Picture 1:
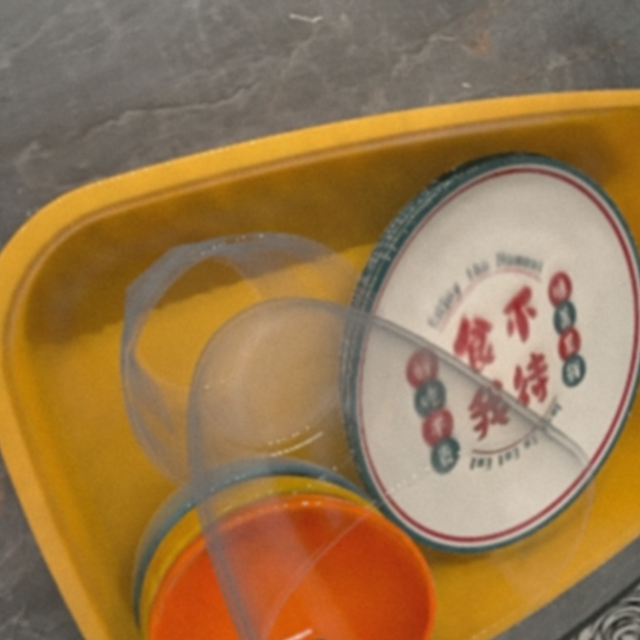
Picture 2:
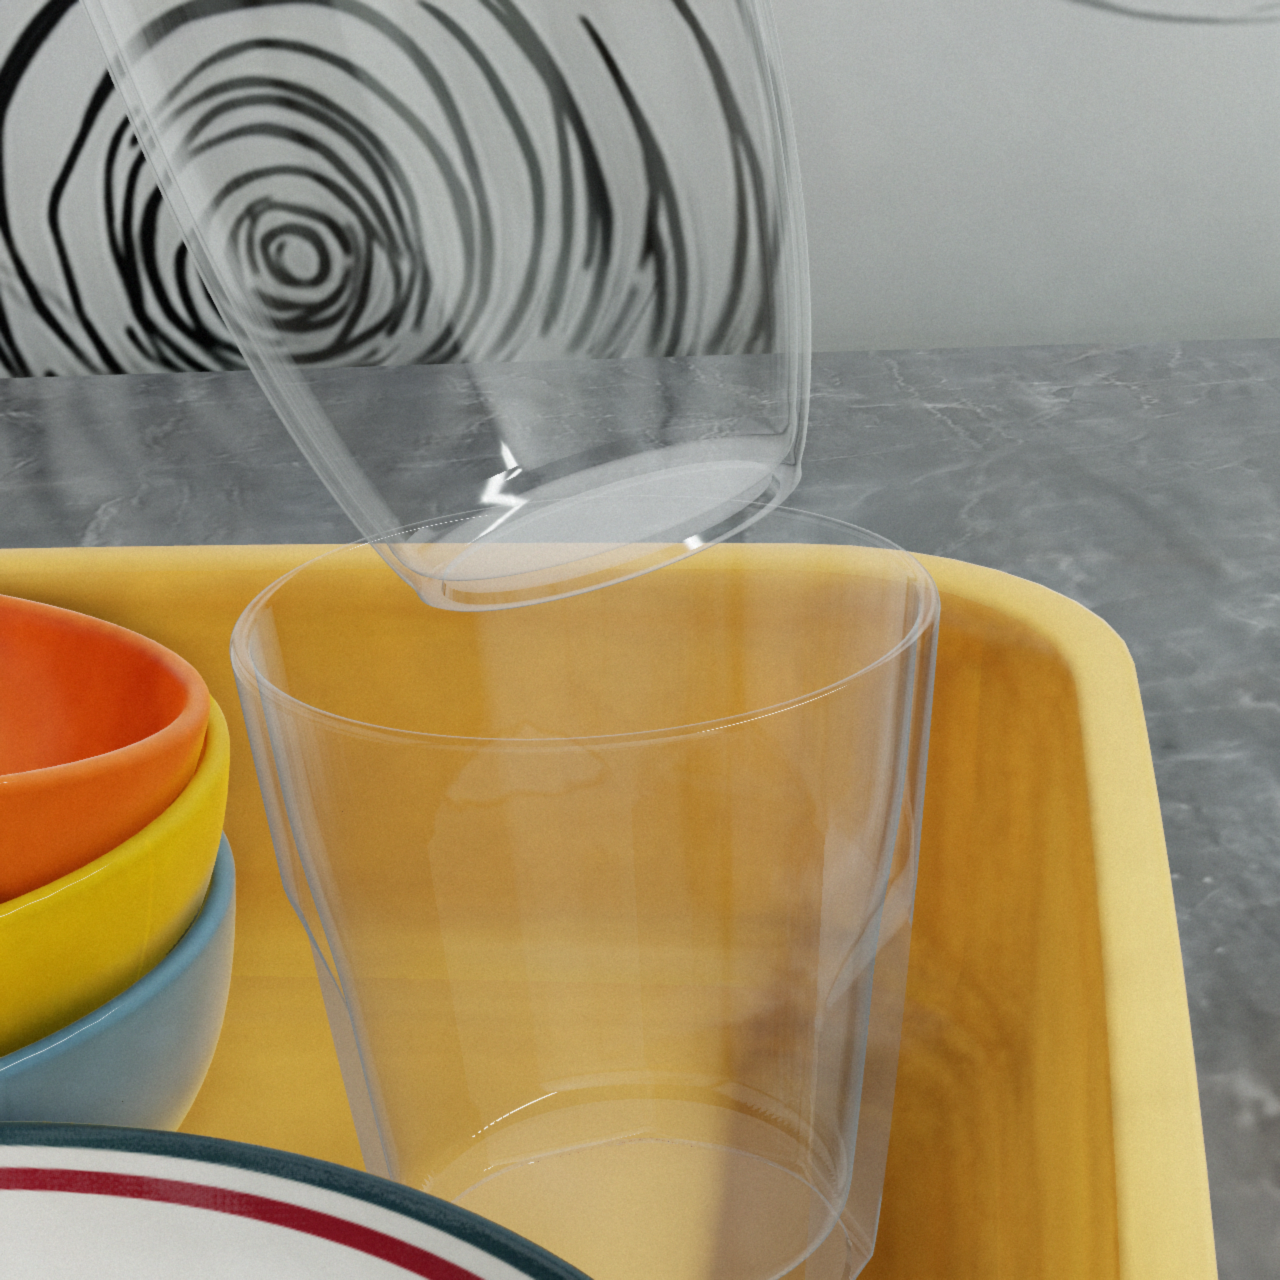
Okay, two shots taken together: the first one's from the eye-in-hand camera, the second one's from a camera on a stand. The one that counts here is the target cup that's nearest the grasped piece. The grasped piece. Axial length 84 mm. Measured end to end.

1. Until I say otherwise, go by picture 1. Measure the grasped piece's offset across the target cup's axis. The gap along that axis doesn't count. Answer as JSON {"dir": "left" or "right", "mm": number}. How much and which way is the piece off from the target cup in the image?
{"dir": "left", "mm": 1.2}
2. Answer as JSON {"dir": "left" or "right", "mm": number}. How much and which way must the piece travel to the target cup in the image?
{"dir": "right", "mm": 1.2}
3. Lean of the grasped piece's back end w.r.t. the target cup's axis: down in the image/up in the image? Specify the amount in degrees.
down, 15°
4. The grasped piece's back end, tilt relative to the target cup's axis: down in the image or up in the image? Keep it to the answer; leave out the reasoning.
down
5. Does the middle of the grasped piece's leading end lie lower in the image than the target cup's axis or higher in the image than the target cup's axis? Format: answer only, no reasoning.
higher
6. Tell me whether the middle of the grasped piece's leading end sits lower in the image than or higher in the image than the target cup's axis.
higher
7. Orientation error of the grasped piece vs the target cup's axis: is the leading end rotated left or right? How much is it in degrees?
left, 1°
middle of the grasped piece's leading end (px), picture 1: [274, 374]
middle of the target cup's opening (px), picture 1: [267, 377]
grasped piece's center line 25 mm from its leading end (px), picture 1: [311, 425]
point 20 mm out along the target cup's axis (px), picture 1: [294, 398]
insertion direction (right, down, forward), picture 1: [-0.43, -0.19, 0.88]
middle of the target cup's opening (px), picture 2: [584, 605]
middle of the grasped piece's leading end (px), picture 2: [610, 534]
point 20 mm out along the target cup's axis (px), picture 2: [572, 442]
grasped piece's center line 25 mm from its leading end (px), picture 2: [543, 332]
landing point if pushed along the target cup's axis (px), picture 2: [614, 603]
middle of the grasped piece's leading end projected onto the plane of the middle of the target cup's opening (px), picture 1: [263, 366]
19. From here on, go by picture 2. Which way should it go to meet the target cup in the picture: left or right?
Left
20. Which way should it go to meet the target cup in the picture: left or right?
Left
